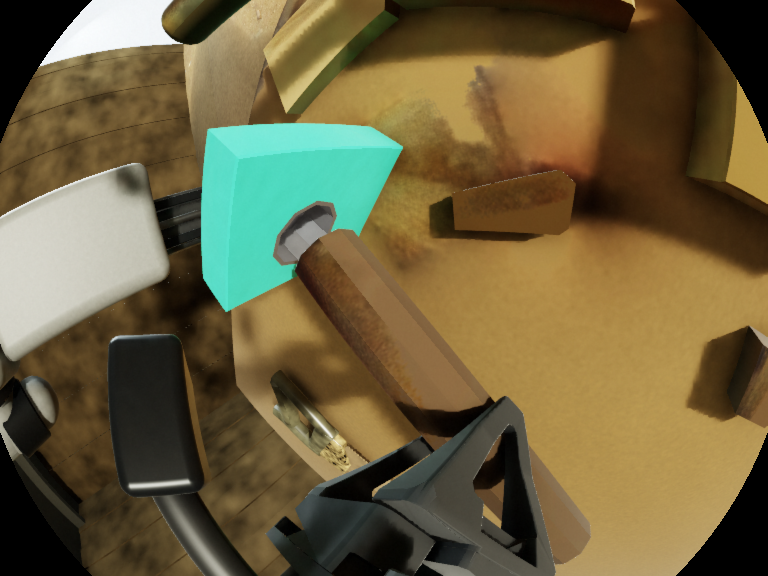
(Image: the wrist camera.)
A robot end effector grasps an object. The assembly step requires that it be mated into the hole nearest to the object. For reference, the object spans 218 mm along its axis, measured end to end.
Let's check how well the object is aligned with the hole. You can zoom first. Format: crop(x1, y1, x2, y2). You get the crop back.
crop(250, 130, 600, 480)
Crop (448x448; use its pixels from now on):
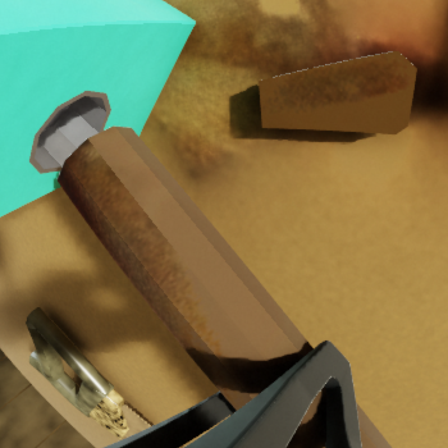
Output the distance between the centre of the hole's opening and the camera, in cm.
14.6 cm
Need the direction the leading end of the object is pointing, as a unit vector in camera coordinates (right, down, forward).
[-0.62, -0.76, 0.21]
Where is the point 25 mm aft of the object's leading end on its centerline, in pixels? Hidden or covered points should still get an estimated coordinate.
(134, 207)
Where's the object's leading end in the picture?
(95, 157)
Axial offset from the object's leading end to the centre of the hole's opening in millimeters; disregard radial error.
14.3 mm
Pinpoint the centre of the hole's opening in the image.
(72, 133)
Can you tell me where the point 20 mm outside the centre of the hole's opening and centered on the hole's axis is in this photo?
(104, 165)
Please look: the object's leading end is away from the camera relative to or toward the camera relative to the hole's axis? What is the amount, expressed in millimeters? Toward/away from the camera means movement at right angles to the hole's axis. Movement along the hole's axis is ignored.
Away, 1.7 mm
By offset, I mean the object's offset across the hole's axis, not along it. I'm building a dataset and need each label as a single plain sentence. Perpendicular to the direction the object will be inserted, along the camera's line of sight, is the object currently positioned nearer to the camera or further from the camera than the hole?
It is positioned further from the camera.
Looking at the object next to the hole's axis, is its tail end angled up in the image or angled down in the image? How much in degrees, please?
Down, 8 degrees
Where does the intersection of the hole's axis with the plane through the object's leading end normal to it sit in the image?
(95, 156)
